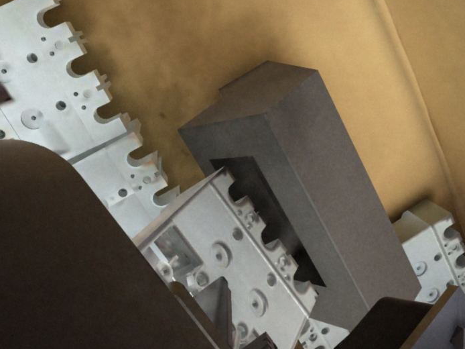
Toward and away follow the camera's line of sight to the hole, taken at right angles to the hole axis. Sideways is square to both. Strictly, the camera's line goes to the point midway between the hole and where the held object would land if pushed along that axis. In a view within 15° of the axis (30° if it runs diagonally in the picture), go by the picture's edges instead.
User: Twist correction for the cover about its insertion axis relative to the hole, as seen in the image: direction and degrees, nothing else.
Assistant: clockwise 13°
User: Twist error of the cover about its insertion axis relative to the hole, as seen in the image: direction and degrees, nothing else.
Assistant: counterclockwise 13°
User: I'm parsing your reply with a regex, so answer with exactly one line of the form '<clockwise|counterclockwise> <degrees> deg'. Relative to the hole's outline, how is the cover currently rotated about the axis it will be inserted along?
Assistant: counterclockwise 13 deg
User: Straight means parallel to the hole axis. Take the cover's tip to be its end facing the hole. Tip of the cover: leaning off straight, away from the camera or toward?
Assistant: Away
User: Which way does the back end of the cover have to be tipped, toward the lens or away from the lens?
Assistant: Away from the lens
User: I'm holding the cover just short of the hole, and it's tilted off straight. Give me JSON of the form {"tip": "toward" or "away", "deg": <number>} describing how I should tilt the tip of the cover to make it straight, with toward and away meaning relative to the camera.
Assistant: {"tip": "toward", "deg": 24}
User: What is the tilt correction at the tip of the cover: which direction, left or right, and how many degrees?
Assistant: Right, 5°
